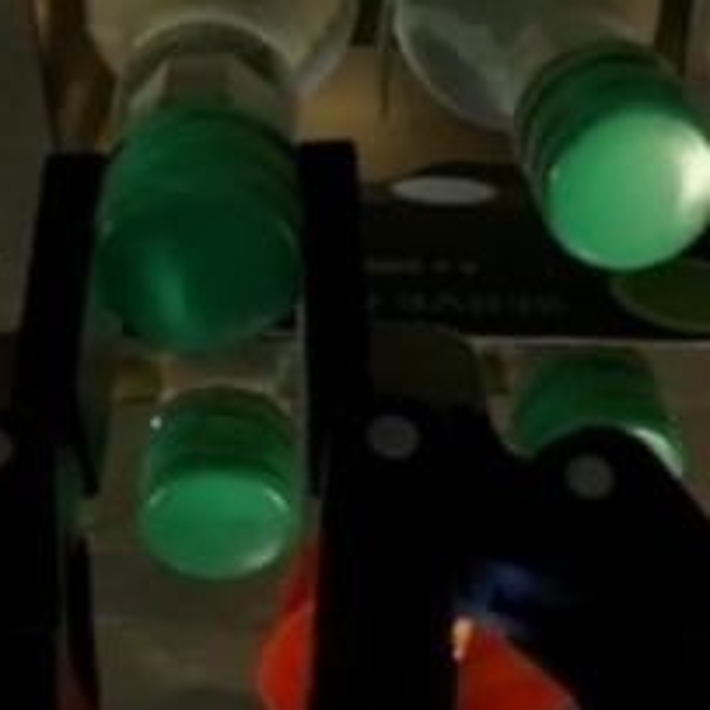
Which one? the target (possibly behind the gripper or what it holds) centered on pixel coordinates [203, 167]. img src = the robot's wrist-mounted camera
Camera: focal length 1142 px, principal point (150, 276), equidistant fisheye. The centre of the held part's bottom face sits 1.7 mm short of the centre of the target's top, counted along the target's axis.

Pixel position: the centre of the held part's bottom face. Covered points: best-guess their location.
(206, 186)
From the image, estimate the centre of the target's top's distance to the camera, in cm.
14.1 cm
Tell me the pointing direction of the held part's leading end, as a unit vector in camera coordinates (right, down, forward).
[0.07, -0.61, 0.79]
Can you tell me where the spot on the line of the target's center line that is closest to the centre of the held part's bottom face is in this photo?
(202, 174)
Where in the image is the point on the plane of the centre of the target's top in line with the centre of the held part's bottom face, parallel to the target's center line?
(206, 179)
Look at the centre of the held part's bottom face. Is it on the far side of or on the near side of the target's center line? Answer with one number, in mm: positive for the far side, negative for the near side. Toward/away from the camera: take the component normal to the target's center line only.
2
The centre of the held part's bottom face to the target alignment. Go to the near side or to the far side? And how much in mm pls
2 mm to the near side
